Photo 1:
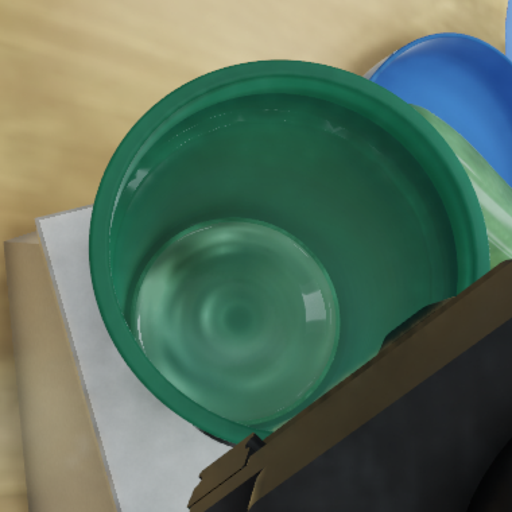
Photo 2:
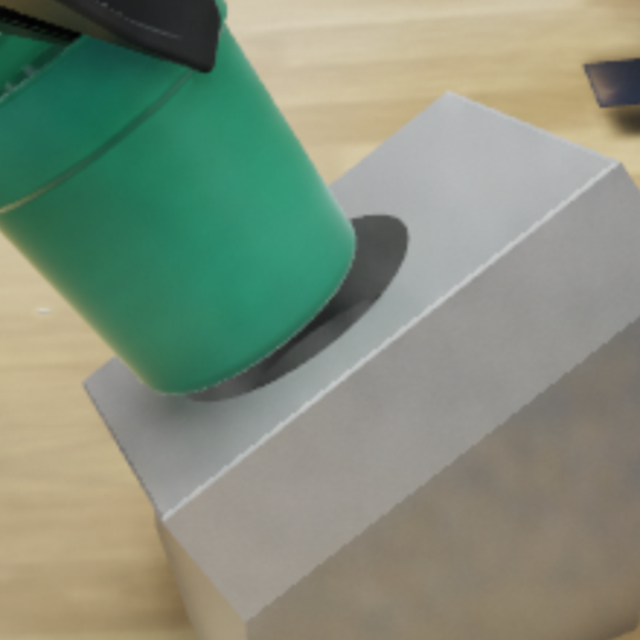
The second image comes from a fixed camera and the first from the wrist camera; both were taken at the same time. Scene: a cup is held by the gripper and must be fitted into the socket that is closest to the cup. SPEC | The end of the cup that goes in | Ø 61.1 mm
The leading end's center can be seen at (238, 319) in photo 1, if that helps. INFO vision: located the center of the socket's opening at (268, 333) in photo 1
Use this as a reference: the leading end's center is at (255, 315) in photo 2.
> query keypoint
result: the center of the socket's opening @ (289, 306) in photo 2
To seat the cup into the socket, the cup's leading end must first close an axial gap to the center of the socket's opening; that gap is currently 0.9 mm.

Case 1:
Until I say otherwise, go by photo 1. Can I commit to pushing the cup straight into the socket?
Not yet. Move the cup 8.6 mm right and 3.3 mm down in the image. Then slide it straight in.
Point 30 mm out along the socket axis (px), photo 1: (292, 316)
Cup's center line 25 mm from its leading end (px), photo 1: (252, 301)
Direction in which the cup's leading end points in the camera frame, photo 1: [-0.26, 0.27, 0.93]
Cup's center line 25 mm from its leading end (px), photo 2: (190, 231)
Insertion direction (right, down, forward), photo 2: [0.60, 0.72, 0.34]
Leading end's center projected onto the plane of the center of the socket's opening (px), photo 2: (257, 318)
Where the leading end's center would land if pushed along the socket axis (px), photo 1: (237, 320)
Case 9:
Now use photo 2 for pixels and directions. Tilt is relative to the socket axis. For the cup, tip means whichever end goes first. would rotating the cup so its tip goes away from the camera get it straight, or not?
yes
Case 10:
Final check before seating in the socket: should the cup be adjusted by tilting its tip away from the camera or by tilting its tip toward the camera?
It should be adjusted by tilting its tip 2° away from the camera.
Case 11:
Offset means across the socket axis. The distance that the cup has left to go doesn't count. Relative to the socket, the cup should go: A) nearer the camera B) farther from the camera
A
